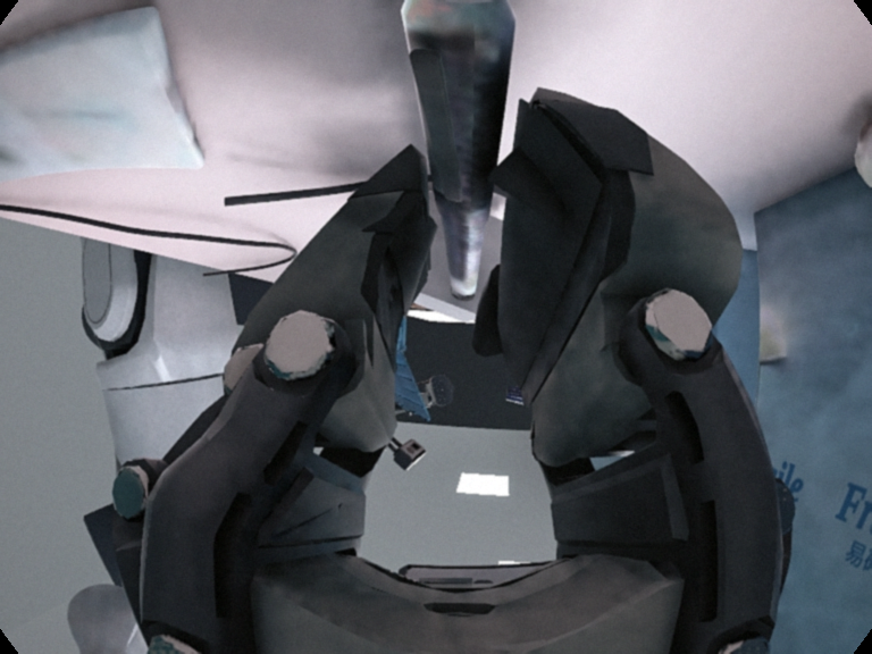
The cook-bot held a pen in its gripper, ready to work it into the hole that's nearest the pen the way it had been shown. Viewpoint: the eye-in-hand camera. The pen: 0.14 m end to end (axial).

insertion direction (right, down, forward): [-0.13, 0.02, 0.99]
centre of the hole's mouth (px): (462, 292)
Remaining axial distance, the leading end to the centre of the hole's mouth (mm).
Hard to tell from nearly end-on: roughly 0 to 17 mm. A side view would help.
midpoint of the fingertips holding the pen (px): (462, 182)
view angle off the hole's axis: 13.4 degrees
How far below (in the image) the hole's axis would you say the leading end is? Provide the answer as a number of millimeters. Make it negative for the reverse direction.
0.1
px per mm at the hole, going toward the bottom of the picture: 2.2
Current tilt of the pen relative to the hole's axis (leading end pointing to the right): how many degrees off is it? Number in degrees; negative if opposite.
12.0
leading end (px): (463, 292)
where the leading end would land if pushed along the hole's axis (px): (462, 292)
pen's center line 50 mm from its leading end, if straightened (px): (495, 275)
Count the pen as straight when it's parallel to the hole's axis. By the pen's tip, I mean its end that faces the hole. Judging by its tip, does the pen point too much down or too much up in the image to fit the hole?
down
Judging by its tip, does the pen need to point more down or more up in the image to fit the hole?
up
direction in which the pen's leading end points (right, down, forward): [0.08, 0.12, 0.99]
